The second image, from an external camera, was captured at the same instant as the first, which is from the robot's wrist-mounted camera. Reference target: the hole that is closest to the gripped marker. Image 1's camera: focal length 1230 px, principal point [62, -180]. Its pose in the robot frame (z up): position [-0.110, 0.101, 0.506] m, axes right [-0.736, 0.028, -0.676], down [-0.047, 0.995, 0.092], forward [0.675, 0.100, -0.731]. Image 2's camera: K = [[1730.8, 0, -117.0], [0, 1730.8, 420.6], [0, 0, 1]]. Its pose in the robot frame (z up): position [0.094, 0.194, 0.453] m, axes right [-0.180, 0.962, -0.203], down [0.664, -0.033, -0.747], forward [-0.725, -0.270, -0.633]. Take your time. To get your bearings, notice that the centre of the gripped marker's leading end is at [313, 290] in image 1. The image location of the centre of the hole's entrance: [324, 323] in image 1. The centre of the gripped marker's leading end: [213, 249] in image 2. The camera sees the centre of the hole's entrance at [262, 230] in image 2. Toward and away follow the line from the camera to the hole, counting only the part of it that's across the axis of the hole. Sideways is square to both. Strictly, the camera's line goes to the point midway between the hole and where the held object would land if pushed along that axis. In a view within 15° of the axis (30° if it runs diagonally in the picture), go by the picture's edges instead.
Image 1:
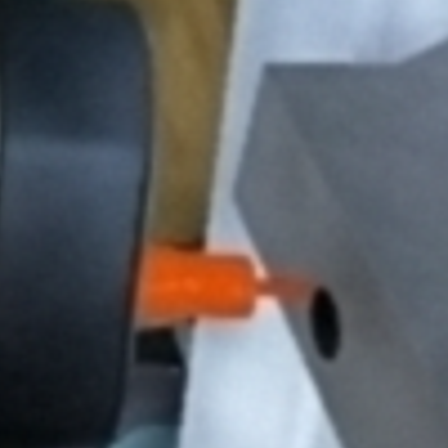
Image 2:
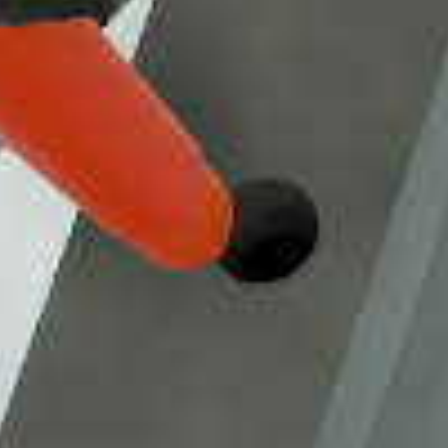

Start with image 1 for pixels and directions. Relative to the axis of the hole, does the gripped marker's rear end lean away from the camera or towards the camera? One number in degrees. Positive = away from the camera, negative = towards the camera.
1
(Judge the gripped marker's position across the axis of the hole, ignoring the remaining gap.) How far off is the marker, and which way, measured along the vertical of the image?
4 mm toward the top
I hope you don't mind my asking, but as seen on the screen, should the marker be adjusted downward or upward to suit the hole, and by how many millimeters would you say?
Downward, 4 mm
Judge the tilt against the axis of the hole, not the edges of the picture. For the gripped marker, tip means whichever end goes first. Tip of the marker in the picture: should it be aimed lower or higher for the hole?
higher
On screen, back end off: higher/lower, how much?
Higher, 5°
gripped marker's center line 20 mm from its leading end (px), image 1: [172, 282]
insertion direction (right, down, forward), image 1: [0.97, 0.05, 0.22]
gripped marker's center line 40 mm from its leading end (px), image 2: [52, 88]
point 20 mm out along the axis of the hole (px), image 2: [217, 140]
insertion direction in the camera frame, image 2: [0.36, 0.23, 0.90]
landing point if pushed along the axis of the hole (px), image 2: [216, 254]
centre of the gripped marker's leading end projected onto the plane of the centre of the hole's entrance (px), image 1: [321, 290]
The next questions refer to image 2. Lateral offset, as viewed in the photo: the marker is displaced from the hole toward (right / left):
Left
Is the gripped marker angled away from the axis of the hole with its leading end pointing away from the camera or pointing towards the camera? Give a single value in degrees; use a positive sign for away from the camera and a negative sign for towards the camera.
1
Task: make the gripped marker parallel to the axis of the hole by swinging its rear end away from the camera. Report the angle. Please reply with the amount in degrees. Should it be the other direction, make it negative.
1
